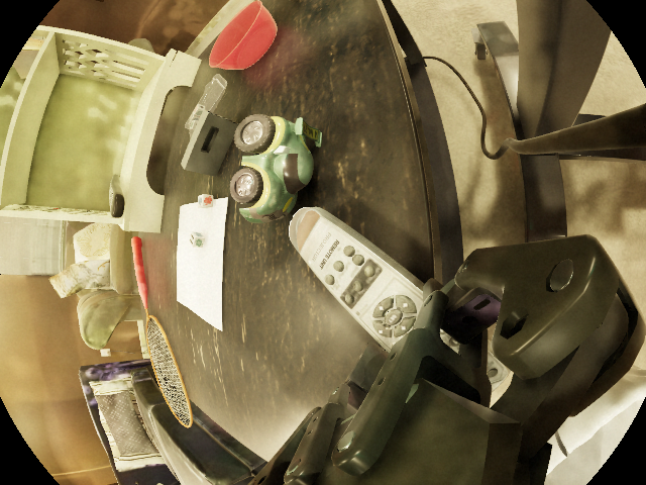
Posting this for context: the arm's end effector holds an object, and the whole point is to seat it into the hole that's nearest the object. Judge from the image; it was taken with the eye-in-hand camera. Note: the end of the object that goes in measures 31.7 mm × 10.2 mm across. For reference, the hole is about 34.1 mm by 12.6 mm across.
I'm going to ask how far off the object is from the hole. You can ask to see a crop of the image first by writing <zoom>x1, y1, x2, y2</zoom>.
<zoom>130, 60, 490, 420</zoom>
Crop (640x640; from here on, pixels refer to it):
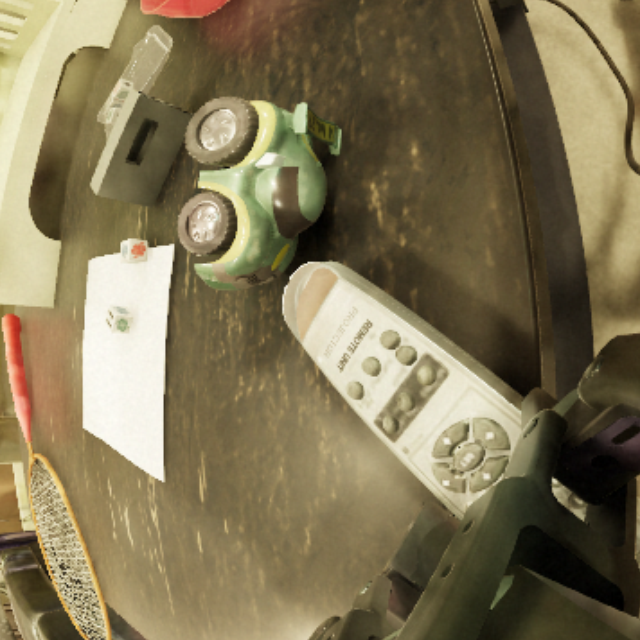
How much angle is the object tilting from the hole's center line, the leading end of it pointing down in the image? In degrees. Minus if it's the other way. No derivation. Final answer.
-7
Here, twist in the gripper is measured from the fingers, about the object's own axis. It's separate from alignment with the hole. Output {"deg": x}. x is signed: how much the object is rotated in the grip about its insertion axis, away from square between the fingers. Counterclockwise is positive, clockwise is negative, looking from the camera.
{"deg": 9}
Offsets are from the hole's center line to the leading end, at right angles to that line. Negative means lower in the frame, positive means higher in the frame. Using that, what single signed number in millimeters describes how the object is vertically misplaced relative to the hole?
-3.4 mm
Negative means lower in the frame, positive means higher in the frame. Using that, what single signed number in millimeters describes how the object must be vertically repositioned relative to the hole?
+3.4 mm
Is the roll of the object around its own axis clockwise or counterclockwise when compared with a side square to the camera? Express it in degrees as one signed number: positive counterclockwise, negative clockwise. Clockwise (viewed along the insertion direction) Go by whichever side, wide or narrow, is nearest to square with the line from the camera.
30
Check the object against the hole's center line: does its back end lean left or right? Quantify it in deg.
right, 4°
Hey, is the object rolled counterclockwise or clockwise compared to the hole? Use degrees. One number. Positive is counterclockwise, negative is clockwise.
10
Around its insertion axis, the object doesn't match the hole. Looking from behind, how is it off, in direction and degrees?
Counter-clockwise by 10°
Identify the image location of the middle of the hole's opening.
(141, 142)
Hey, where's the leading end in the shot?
(295, 281)
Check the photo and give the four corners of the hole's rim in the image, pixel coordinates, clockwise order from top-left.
(144, 117), (159, 122), (139, 166), (124, 162)
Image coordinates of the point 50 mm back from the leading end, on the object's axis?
(388, 363)
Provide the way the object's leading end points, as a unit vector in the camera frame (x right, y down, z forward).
[-0.70, -0.61, 0.37]
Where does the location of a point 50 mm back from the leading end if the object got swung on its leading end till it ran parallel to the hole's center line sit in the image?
(382, 360)
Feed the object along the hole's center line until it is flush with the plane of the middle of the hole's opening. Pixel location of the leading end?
(144, 146)
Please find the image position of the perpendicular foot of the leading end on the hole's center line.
(292, 277)
